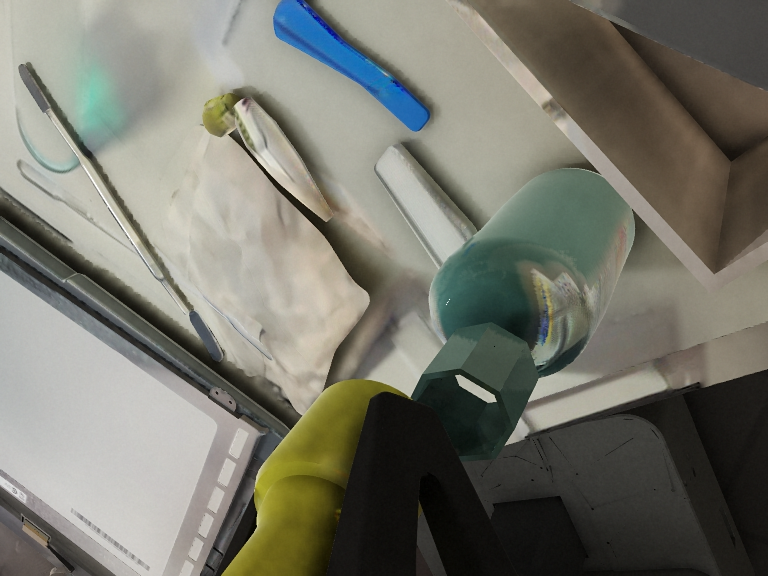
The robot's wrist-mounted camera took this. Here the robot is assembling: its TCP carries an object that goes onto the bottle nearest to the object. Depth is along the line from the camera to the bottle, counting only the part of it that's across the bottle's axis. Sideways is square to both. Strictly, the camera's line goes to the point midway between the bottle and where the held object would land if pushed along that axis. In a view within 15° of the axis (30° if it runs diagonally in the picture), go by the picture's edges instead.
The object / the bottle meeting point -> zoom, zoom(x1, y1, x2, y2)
zoom(200, 206, 570, 576)
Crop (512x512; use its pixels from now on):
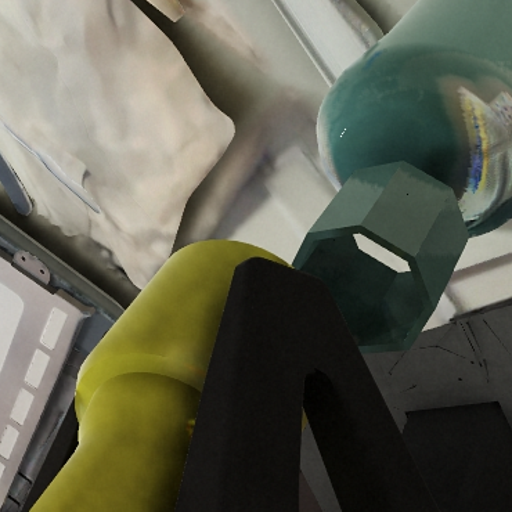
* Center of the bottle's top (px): (358, 291)
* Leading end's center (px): (248, 318)
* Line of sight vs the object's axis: 45 degrees
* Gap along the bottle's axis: 13 mm
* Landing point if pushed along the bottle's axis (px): (282, 272)
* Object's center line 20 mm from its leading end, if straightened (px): (182, 406)
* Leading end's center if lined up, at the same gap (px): (328, 341)
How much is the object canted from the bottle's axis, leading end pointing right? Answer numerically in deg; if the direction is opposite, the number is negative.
-2
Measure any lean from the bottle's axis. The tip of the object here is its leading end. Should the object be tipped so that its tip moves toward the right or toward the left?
Its tip should move toward the right.
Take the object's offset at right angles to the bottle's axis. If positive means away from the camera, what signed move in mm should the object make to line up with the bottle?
-6 mm
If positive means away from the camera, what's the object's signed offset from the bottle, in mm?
+6 mm
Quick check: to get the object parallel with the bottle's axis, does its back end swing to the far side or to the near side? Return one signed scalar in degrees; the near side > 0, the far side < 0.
1
